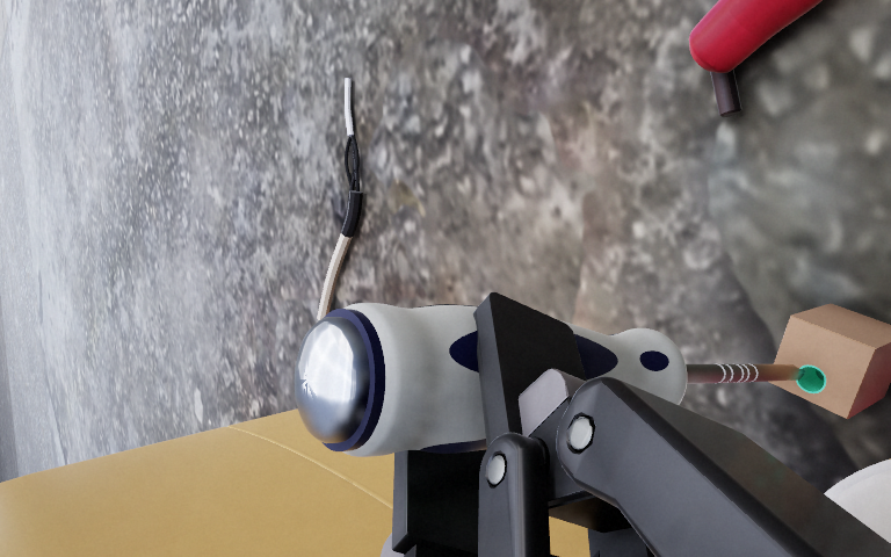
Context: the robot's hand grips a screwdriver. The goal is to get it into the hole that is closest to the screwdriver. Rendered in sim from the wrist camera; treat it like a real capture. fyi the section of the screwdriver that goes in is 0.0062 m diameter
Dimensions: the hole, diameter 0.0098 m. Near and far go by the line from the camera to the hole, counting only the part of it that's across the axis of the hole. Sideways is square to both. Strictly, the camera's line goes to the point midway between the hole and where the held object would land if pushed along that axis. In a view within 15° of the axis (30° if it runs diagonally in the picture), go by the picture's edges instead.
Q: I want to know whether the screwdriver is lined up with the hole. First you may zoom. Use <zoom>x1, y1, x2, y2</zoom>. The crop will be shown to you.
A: <zoom>760, 320, 880, 440</zoom>
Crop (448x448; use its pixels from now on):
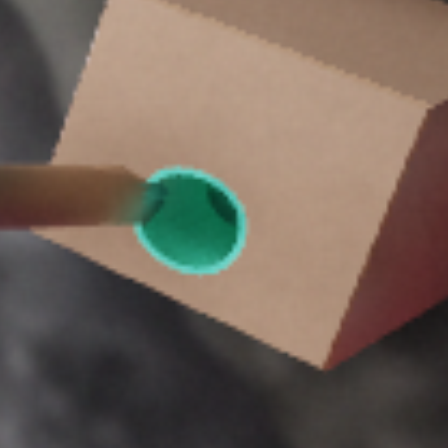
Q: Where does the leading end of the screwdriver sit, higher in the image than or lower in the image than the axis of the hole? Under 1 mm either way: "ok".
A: higher
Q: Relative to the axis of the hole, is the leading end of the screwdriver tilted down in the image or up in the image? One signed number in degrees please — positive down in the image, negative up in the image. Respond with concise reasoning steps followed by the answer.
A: Leading end at (162, 194)
30 mm back along its center line: (30, 196)
If it were straight, that would be at (33, 251)
The difference has a component of 51.7 px up in the image
At about 10.94 px/mm, that's 51.7 / 10.94 = 4.7 mm
Its back end leans asin(4.7 / 30) = 9° that way, so its leading end points down in the image
Answer: +9
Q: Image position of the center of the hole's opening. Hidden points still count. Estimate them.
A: (188, 221)
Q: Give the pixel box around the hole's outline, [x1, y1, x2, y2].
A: [139, 174, 239, 268]
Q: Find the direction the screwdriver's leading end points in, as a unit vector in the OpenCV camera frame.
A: [0.78, 0.08, 0.62]
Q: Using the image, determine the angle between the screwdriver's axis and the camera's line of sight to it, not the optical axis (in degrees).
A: 22°
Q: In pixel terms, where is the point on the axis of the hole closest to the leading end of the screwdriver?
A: (186, 222)
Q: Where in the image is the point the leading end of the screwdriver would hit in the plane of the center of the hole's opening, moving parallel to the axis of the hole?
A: (165, 193)
